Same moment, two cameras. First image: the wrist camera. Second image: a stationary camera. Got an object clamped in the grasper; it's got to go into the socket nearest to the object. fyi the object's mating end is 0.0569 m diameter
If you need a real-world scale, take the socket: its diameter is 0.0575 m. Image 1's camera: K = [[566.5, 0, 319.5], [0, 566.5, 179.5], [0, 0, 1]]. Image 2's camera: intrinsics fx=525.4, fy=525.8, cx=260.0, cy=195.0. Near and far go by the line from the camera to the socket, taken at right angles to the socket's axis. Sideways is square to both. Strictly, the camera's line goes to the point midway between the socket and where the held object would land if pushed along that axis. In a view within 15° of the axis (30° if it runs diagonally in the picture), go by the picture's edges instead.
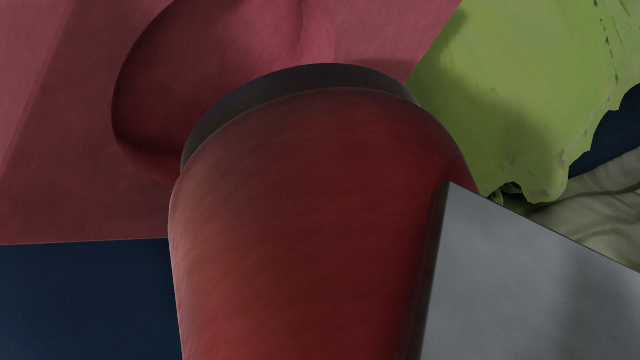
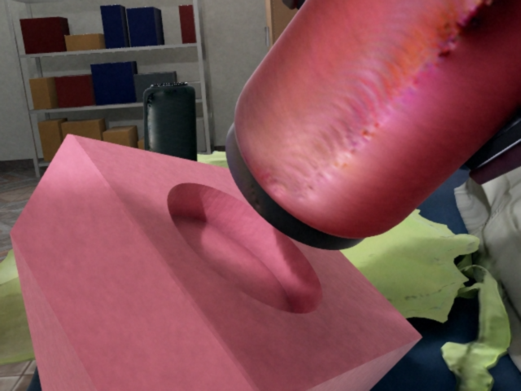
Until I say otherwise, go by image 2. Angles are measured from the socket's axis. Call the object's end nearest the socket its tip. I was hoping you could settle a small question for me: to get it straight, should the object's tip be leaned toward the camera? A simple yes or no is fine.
Yes

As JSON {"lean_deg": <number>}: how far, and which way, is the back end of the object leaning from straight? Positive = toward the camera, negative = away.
{"lean_deg": 24}

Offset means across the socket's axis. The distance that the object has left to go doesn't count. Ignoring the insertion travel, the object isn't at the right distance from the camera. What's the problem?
It's too far from the camera.

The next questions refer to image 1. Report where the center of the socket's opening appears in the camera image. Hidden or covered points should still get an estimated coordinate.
(234, 88)

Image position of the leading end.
(307, 162)

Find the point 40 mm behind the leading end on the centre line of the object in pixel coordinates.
(355, 341)

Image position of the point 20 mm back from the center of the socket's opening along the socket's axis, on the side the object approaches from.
(283, 141)

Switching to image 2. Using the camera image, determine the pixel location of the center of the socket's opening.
(248, 242)

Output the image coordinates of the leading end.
(303, 175)

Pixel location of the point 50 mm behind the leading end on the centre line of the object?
(417, 45)

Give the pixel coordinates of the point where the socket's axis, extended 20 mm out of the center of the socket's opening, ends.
(286, 193)

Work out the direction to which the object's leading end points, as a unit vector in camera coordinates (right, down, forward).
[-0.48, 0.58, 0.66]

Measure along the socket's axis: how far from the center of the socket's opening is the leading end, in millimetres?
27 mm

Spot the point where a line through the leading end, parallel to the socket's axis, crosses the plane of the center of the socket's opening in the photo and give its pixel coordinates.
(250, 242)

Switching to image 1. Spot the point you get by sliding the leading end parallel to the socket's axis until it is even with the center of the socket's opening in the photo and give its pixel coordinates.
(239, 88)

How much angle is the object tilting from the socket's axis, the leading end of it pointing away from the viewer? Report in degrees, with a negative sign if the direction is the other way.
13

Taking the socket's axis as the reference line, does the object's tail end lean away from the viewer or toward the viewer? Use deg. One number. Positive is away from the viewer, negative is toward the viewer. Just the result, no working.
-13
